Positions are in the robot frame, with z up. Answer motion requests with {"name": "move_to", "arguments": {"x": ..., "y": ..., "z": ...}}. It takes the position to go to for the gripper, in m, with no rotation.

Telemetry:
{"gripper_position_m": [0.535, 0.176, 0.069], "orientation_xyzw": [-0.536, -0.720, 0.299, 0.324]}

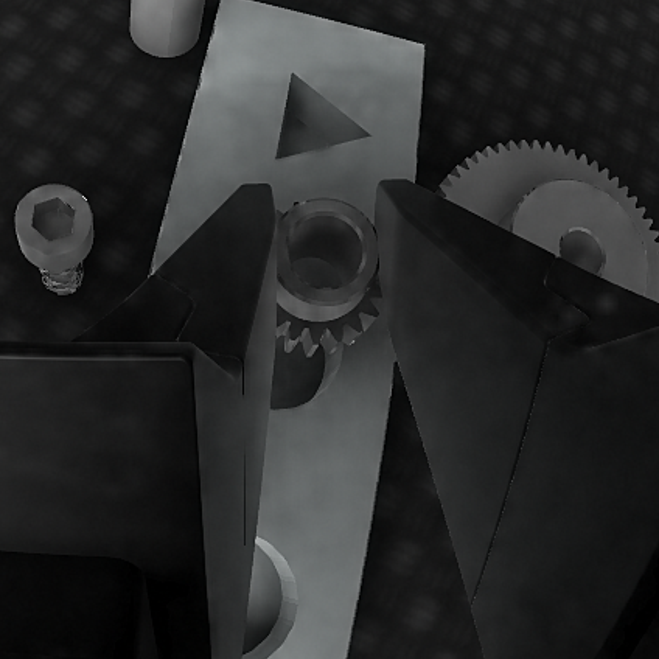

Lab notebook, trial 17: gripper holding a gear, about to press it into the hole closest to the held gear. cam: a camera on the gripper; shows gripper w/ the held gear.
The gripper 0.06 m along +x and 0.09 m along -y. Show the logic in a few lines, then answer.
Now at [0.535, 0.176, 0.069]
Move by [0.060, -0.090, 0.000]
x: 0.535 + 0.060 = 0.595
y: 0.176 - 0.090 = 0.086
z: 0.069 + 0.000 = 0.069
Answer: {"name": "move_to", "arguments": {"x": 0.595, "y": 0.086, "z": 0.069}}
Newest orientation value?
[-0.536, -0.720, 0.299, 0.324]
